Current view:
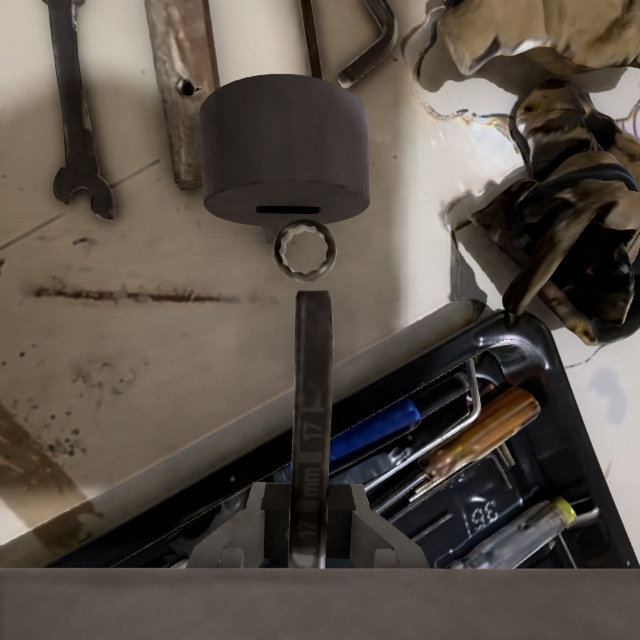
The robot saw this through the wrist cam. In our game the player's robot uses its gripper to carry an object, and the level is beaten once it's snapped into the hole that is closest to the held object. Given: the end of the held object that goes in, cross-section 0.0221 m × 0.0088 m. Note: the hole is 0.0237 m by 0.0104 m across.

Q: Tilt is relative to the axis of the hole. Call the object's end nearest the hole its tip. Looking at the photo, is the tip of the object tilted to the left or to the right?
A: To the right.
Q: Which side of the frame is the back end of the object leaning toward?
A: Left
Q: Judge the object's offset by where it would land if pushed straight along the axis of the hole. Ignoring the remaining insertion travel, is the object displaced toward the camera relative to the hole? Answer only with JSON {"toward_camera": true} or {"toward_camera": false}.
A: {"toward_camera": true}
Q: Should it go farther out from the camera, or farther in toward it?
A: Farther out from the camera, 4.5 mm.
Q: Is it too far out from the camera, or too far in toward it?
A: Too far in toward the camera, 4.5 mm.
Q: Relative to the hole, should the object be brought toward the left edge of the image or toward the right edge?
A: It should be brought toward the left edge.
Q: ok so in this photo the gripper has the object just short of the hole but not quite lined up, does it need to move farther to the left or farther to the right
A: farther to the left
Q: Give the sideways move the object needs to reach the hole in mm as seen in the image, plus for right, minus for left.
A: -5.9 mm
